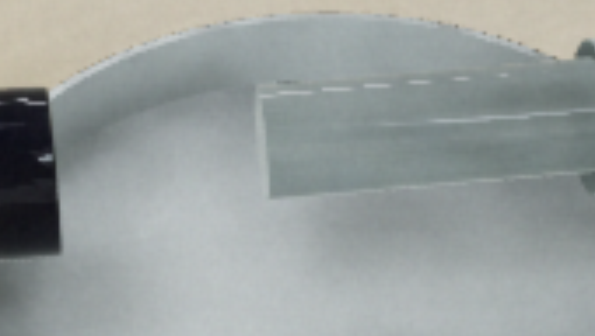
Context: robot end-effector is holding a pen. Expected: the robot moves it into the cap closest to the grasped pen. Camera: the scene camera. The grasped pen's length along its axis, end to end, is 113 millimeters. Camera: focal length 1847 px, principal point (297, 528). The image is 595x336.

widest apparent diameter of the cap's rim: 138 px
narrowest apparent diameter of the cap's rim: 2 px
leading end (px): (261, 143)
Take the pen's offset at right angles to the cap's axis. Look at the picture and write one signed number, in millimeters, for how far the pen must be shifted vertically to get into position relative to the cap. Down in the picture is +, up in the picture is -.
+1.1 mm
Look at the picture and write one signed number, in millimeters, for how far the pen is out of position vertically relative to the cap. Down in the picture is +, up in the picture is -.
-1.1 mm
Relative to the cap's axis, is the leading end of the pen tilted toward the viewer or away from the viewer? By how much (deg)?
away, 2 deg
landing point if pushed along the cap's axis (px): (54, 157)
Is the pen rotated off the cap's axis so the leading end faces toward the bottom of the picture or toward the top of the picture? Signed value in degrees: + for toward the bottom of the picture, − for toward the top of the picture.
1
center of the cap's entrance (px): (56, 172)
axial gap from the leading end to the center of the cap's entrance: 16.3 mm
